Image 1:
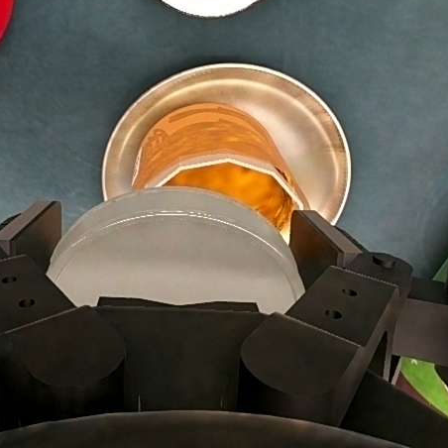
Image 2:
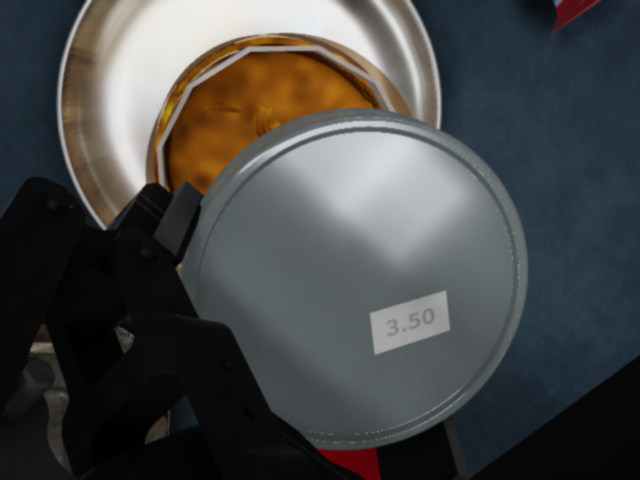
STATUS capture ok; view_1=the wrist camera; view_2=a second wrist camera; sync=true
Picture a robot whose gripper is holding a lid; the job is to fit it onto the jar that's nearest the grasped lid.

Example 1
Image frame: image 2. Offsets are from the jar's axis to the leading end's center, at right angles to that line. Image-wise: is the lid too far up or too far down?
Too far down
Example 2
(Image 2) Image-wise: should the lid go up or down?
Up
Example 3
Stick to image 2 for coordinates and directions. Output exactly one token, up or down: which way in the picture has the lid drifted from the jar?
down
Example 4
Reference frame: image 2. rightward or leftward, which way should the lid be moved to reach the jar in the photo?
leftward
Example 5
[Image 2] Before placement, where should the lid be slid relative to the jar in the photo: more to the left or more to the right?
It should be slid more to the left.
